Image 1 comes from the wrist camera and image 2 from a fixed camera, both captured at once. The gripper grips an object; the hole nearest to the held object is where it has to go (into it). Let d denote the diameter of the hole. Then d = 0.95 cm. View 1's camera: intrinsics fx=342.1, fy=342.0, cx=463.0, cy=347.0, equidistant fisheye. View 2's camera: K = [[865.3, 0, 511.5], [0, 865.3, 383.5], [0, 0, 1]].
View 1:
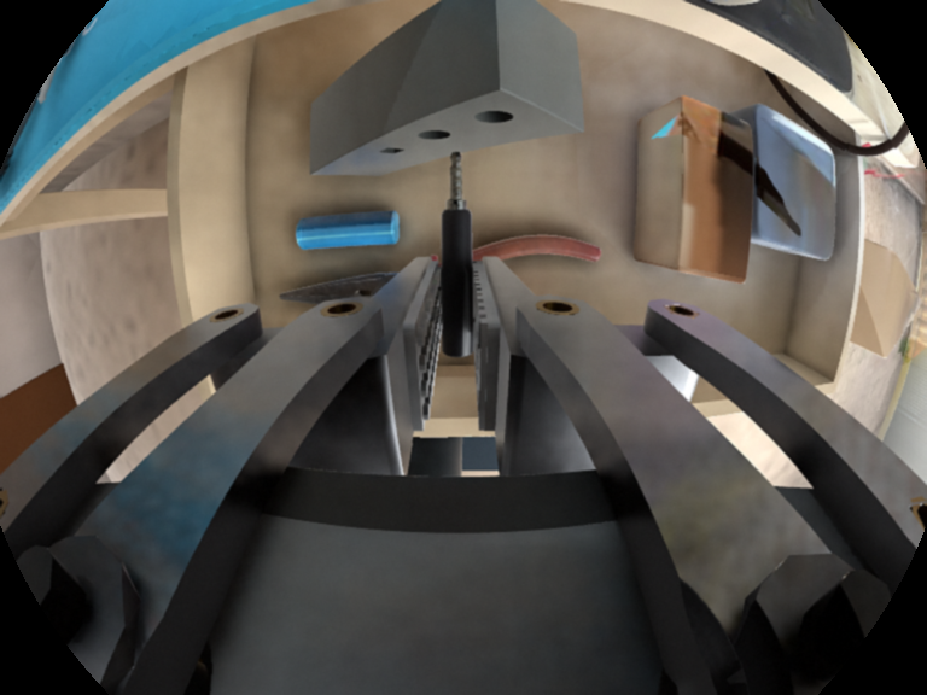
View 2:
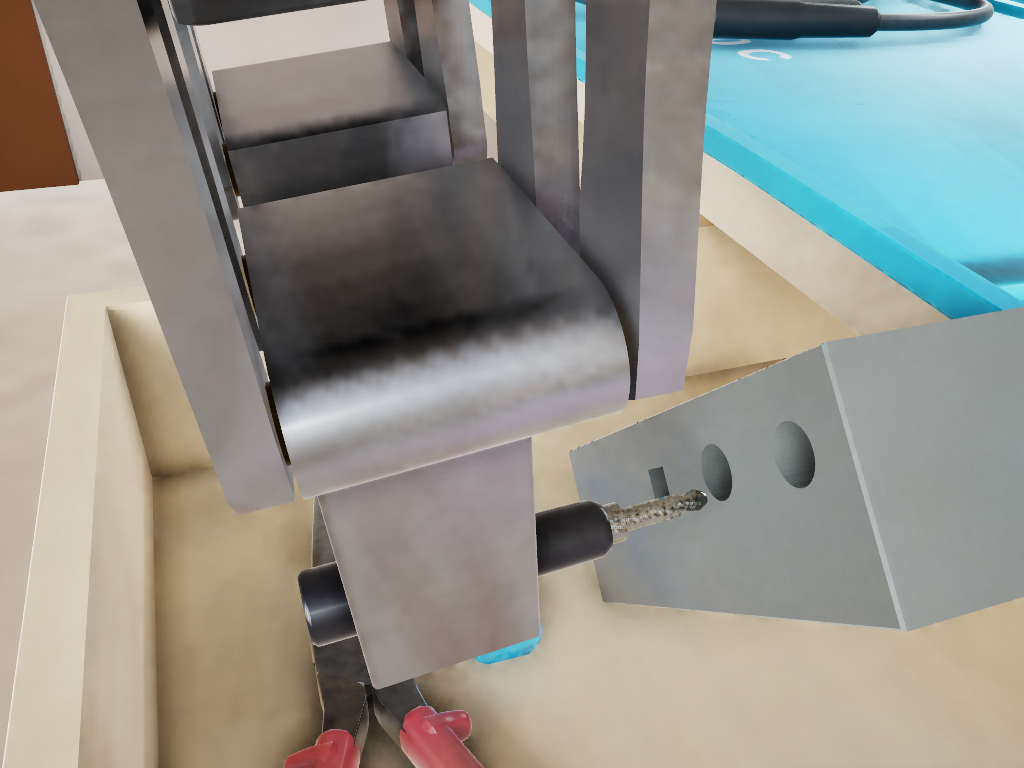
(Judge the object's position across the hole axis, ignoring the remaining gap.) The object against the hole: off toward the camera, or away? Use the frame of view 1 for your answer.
toward the camera
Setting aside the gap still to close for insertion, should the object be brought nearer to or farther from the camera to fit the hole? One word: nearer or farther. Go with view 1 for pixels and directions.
farther
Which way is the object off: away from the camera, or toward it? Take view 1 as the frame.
toward
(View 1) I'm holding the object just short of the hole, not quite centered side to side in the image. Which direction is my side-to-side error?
Rightward.
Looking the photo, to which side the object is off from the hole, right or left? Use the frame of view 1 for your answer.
Right
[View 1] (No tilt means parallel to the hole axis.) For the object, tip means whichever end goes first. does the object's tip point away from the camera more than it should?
no
